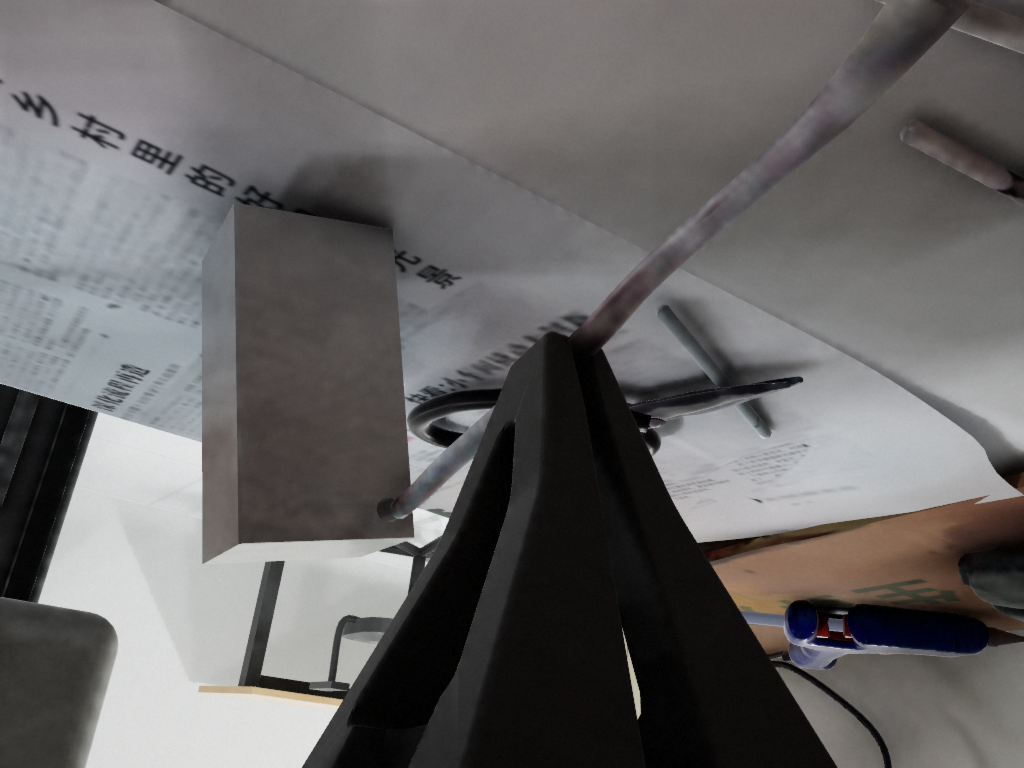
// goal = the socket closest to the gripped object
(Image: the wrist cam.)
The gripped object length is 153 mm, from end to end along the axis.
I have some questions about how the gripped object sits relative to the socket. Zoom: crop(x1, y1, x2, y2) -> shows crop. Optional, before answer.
crop(350, 450, 450, 550)
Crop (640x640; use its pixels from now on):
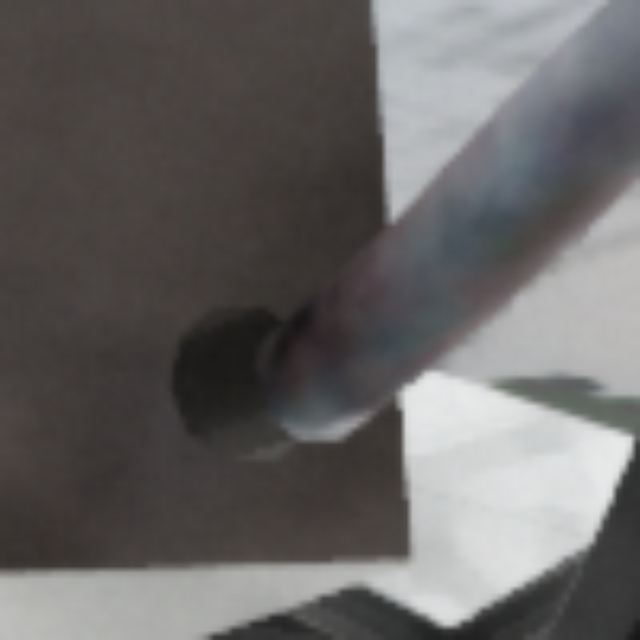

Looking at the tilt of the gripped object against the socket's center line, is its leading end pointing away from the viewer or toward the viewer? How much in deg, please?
away, 0.2°

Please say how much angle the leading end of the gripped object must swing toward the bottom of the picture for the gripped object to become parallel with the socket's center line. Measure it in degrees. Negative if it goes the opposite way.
-9.2

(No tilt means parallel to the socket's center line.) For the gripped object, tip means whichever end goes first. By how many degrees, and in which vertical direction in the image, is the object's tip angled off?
9.2° down

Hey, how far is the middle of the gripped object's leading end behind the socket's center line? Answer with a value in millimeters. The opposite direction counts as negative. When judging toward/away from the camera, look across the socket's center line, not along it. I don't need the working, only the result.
-0.3

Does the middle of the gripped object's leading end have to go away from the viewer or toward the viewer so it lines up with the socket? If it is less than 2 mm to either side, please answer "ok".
ok
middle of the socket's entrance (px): (246, 383)
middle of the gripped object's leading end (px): (313, 381)
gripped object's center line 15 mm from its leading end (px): (461, 240)
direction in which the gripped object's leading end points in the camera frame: [-0.44, 0.43, 0.79]
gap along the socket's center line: 6.0 mm
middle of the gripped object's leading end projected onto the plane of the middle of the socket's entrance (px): (247, 409)
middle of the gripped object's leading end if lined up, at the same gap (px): (311, 354)
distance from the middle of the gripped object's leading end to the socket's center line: 1.0 mm
